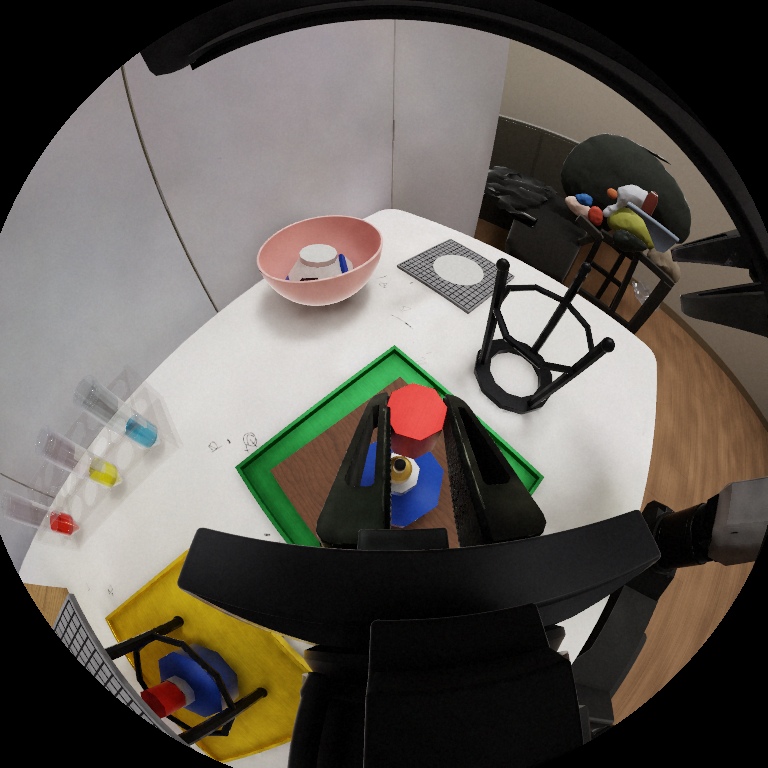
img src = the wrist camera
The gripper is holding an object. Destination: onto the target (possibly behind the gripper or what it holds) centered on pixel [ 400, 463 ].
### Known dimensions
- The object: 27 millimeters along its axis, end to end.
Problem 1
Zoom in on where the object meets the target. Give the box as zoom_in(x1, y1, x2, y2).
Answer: zoom_in(360, 380, 460, 480)
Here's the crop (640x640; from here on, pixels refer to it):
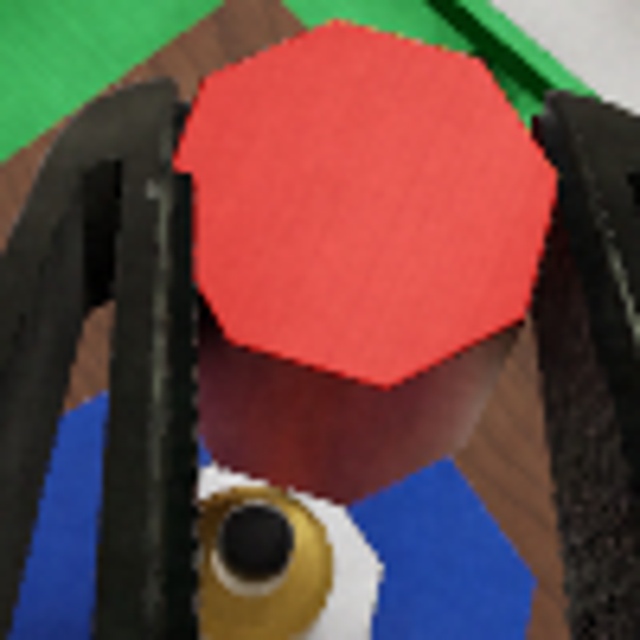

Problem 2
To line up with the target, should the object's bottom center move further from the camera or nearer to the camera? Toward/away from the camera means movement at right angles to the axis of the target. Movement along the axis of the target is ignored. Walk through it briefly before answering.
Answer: Bottom at (327, 345), target at (257, 536)
Gap along the axis ≈ 27.2 mm
Pushed straight on, it lands at (299, 451)
Its miss has a component of 91.7 px further from the camera
Scale that way ≈ 10.73 px/mm
Offset = 91.7 / 10.73 = 8.5 mm
So: Nearer

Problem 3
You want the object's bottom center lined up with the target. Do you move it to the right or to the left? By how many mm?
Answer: 1.7 mm left
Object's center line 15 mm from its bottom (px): (344, 268)
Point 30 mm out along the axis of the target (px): (282, 432)
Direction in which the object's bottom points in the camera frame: [0.01, 0.51, 0.86]
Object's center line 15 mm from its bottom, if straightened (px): (347, 268)
